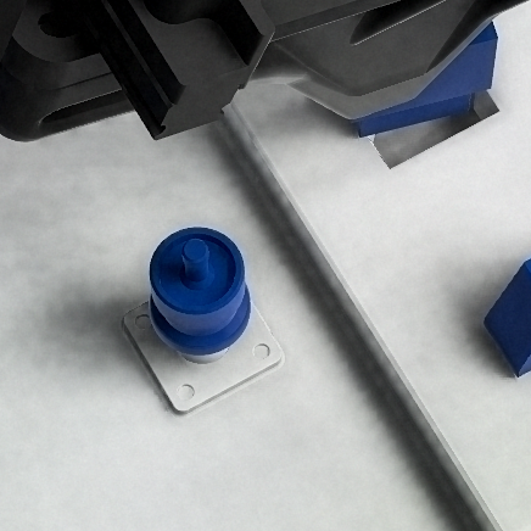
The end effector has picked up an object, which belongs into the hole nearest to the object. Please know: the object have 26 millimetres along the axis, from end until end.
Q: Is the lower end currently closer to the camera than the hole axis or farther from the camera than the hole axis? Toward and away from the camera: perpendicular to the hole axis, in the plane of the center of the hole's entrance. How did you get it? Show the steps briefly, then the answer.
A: Lower end at (406, 100), hole at (426, 112)
Gap along the axis ≈ 0.5 mm
Pushed straight in, it lands at (406, 102)
Its miss has a component of 9.2 px farther from the camera
Scale that way ≈ 6.21 px/mm
Offset = 9.2 / 6.21 = 1.5 mm
Final answer: farther
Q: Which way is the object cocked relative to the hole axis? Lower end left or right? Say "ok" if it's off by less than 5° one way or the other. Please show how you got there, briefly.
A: Lower end at (406, 100)
10 mm back along its center line: (409, 70)
If it were straight, that would be at (408, 70)
The difference has a component of 1.3 px right
At about 6.99 px/mm, that's 1.3 / 6.99 = 0.2 mm
Its top leans asin(0.2 / 10) = 1° that way, so its lower end points left
Final answer: ok
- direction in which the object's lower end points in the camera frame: [-0.03, 0.42, 0.91]
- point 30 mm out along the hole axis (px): (432, 20)
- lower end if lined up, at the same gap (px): (427, 110)
